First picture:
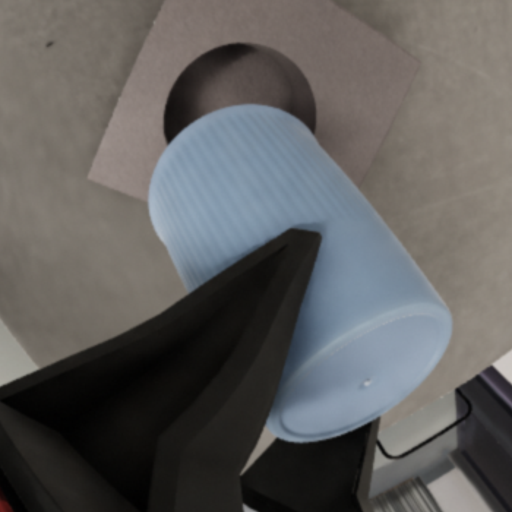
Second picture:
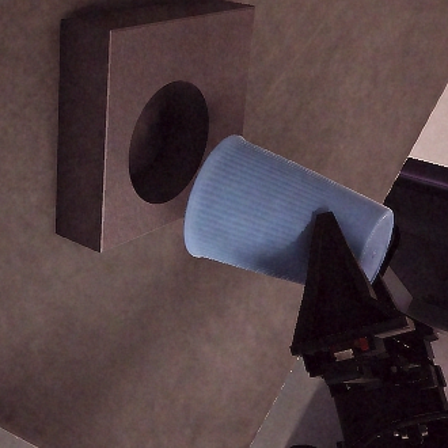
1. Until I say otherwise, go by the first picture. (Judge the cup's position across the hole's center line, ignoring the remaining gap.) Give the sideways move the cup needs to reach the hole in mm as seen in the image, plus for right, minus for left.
+11.0 mm

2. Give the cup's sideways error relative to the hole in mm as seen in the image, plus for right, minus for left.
-11.0 mm

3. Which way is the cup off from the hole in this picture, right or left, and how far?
Left, 11.0 mm

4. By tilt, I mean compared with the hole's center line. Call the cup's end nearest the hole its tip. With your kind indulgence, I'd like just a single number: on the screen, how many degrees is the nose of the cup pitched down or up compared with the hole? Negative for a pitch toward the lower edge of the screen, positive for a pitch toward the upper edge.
+7°

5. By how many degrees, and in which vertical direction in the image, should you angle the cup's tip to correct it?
7° down

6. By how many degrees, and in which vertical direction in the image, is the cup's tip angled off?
7° up

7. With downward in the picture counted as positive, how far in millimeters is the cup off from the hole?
+23.9 mm

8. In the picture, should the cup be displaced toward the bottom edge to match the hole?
No

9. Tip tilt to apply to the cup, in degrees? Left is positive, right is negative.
-4°

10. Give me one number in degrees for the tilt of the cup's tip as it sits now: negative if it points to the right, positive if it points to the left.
+4°
